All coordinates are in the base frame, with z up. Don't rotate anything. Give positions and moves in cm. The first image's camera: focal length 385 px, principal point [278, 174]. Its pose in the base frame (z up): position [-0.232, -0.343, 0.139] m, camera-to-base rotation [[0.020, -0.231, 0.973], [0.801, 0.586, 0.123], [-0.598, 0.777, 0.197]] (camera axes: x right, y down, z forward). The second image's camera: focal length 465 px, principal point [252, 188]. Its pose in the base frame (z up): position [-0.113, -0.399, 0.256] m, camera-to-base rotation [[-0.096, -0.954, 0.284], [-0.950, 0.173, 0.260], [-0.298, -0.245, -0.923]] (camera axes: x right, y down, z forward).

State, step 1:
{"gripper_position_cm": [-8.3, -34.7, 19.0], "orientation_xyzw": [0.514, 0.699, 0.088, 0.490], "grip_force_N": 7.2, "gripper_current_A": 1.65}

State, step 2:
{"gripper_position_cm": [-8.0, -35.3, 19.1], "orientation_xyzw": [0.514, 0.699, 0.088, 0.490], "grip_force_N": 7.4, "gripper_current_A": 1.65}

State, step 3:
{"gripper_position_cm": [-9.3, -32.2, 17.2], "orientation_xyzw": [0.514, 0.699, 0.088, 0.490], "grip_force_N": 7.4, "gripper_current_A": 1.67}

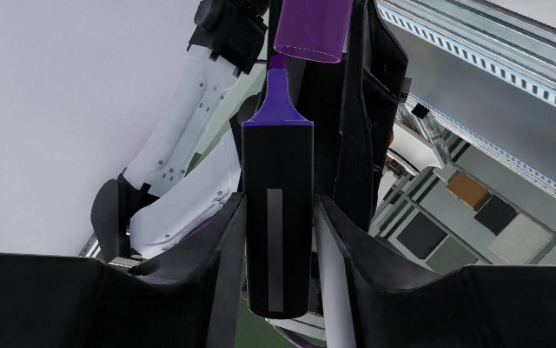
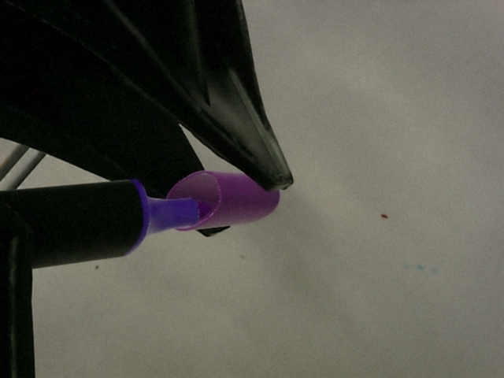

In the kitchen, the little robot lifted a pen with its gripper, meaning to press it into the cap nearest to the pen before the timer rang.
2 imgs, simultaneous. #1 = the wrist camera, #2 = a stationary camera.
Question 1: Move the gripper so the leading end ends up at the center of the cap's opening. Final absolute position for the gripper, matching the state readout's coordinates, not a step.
[-8.7, -31.3, 16.5]
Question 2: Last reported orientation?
[0.514, 0.699, 0.088, 0.490]
